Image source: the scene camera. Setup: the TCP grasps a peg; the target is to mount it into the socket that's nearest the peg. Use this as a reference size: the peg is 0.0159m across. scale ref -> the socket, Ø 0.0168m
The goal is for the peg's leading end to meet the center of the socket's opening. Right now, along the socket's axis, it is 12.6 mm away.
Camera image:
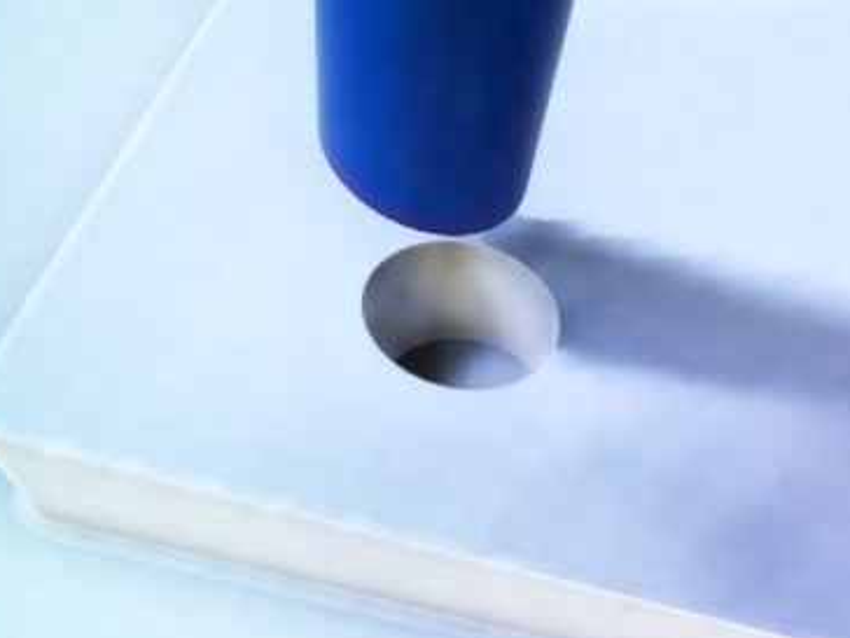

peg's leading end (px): [427, 152]
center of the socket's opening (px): [463, 312]
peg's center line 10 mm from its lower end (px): [438, 55]
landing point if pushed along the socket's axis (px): [434, 266]
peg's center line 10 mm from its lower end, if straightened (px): [419, 36]
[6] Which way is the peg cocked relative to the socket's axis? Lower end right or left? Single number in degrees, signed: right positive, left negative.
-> -7
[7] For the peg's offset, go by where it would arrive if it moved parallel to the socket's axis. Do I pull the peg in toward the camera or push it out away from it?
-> Pull it in toward the camera, 5.1 mm.
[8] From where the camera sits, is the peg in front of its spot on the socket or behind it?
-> behind
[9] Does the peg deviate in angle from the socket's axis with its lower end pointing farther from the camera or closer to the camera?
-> farther
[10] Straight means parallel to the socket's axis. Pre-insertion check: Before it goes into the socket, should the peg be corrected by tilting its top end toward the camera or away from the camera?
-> Its top end should be tilted 9° away from the camera.
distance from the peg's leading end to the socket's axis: 5.6 mm
